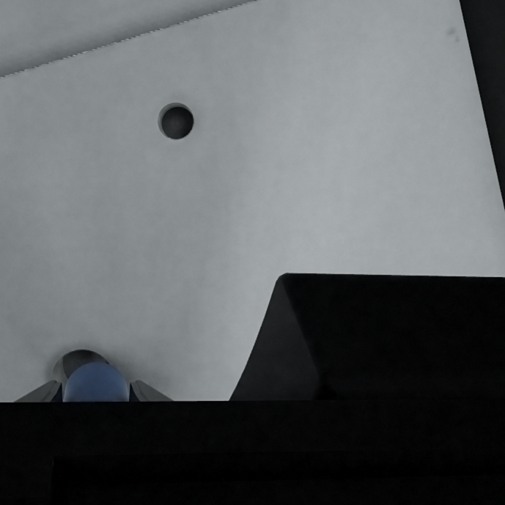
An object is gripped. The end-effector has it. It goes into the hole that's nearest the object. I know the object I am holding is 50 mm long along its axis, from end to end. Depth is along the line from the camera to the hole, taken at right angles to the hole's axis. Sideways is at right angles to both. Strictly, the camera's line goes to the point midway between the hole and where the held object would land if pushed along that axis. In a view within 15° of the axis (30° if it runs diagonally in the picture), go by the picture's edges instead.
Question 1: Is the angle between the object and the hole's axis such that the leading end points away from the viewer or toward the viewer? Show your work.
Leading end at [96, 392]
10 mm back along its center line: [95, 403]
If it were straight, that would be at [89, 406]
The difference has a component of 5.6 px toward the viewer
At about 3.9 px/mm, that's 5.6 / 3.9 = 1.4 mm
Its tail end leans asin(1.4 / 10) = 8° that way, so its leading end points away from the viewer
Answer: away
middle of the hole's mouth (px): [82, 379]
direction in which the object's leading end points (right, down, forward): [-0.13, -0.07, 0.99]
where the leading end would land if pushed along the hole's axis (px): [101, 381]
